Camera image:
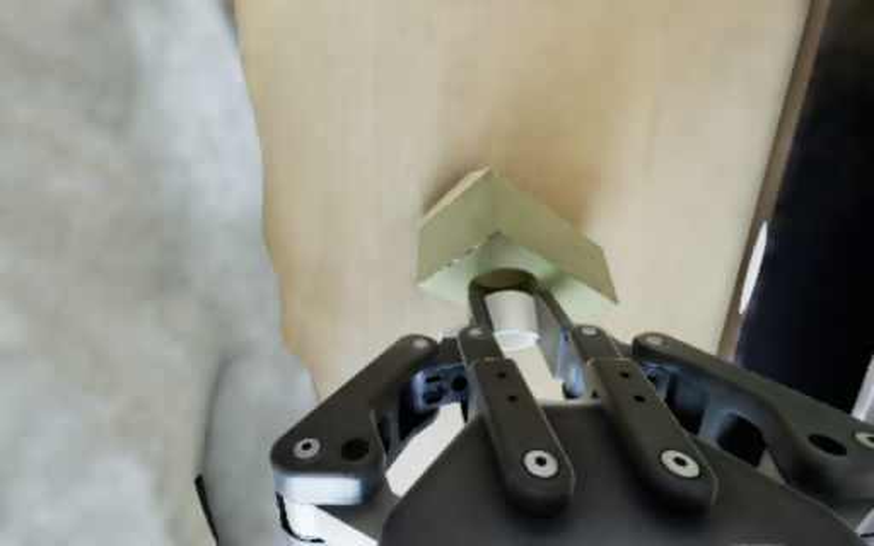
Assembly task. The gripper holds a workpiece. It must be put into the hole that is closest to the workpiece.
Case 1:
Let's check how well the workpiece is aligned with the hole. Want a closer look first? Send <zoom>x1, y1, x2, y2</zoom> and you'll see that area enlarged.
<zoom>400, 190, 580, 370</zoom>
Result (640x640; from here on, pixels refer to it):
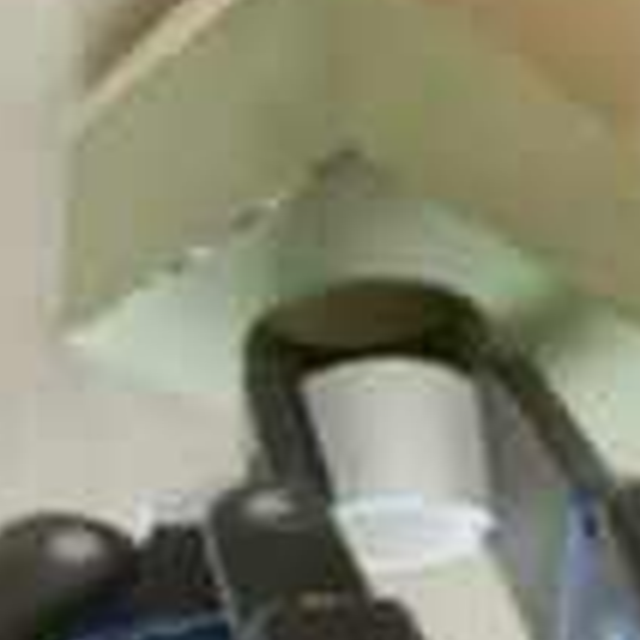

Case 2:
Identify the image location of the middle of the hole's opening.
(365, 349)

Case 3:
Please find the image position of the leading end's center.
(372, 398)

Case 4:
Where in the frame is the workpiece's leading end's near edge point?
(367, 356)

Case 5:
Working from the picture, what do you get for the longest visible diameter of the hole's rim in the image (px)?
254 px

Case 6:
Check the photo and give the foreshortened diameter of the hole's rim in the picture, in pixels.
130 px

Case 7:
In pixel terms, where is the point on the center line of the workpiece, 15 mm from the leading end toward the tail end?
(384, 508)

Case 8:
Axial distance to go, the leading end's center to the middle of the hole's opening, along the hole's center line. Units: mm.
3.2 mm

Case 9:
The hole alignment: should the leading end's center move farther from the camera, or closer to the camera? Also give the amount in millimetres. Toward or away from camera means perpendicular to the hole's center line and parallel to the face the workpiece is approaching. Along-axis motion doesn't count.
closer, 7.3 mm

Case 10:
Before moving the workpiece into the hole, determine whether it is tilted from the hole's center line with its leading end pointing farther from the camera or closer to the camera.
closer

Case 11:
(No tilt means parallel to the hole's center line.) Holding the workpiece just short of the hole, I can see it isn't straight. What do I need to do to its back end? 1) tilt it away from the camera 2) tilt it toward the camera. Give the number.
2
